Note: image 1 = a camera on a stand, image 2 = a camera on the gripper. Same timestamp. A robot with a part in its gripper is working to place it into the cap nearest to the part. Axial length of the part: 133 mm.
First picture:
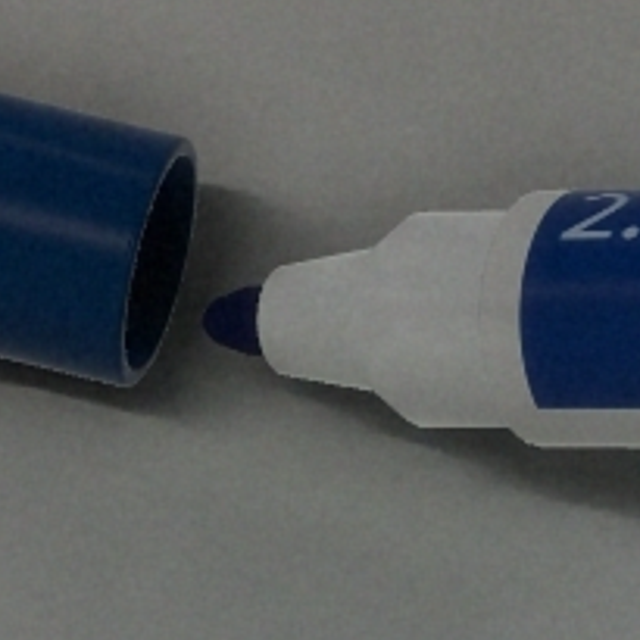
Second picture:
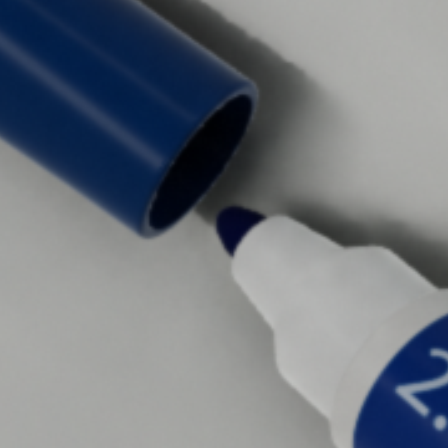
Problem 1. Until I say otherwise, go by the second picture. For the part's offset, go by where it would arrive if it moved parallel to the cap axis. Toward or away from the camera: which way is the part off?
Away from the camera
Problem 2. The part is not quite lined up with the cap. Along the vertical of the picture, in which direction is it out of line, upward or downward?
Downward
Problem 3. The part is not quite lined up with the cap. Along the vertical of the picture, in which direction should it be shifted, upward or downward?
Upward
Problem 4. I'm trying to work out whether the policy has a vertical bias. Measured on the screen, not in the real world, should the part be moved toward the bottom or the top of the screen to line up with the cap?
Top
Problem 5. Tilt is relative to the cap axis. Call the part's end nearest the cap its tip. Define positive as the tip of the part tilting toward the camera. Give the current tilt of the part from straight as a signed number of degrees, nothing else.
-23
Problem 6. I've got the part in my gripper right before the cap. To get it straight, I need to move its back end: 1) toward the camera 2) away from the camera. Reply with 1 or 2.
2
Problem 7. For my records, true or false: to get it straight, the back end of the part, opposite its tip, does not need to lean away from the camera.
False
